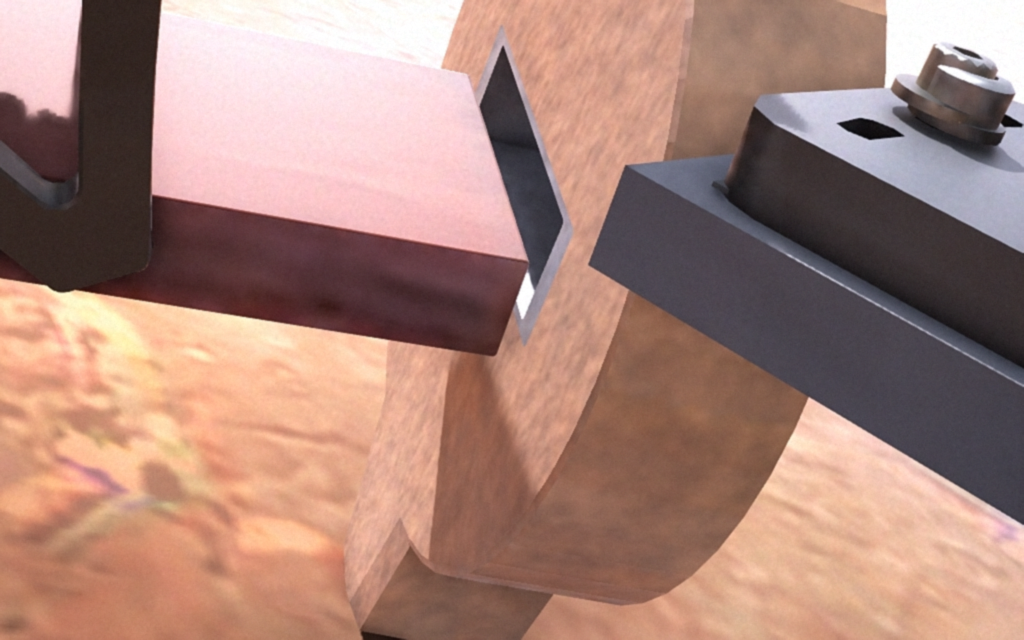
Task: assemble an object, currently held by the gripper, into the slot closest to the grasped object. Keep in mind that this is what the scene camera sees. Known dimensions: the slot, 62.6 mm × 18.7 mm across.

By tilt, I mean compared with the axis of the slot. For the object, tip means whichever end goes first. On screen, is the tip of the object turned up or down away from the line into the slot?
up

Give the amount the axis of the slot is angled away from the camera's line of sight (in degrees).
73

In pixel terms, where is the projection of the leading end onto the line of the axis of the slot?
(485, 166)

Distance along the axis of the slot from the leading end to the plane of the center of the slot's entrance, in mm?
4.8 mm

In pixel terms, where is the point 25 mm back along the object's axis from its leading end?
(336, 180)

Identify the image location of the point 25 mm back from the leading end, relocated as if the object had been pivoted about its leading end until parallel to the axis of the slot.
(338, 172)

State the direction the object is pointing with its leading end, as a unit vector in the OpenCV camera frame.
[0.94, 0.15, 0.30]

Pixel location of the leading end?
(482, 207)

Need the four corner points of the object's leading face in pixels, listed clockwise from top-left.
(470, 73), (531, 263), (496, 359), (442, 160)

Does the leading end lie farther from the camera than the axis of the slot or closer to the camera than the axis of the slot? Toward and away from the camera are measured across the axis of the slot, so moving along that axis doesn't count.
closer

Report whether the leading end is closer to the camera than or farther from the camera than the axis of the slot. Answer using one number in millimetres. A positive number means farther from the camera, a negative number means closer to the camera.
-4.0

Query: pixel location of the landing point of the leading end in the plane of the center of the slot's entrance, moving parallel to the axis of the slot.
(509, 213)

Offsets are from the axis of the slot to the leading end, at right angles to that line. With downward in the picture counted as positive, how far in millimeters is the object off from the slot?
+6.6 mm

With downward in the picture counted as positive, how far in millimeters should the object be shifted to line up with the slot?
-6.6 mm

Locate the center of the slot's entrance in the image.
(512, 173)

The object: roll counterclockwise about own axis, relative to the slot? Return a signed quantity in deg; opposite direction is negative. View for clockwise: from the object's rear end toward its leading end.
-1
